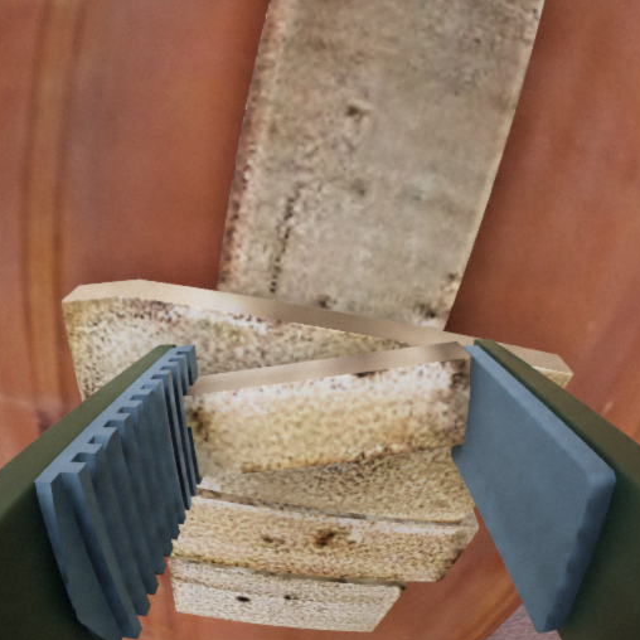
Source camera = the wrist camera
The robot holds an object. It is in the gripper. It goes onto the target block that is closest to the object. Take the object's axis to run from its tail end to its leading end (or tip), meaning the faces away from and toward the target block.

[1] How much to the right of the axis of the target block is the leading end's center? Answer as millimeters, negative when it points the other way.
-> +3.7
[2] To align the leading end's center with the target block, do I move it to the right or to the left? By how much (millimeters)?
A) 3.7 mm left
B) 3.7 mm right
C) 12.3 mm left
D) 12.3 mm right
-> A
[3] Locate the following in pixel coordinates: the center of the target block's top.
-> (307, 428)
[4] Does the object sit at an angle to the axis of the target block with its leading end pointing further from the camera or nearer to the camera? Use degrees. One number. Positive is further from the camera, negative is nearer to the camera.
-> +10
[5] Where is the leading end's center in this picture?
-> (326, 400)
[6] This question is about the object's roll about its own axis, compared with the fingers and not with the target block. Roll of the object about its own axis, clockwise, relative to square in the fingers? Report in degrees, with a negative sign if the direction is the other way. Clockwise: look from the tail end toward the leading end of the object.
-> -7
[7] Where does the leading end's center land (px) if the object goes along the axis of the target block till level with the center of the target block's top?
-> (325, 383)
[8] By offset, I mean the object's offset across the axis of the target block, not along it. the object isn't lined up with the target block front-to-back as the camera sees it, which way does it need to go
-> back, away from the camera
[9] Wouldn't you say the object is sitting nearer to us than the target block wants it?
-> Yes
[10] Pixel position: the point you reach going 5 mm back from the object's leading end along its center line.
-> (326, 412)
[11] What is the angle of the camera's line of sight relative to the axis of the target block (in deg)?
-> 39
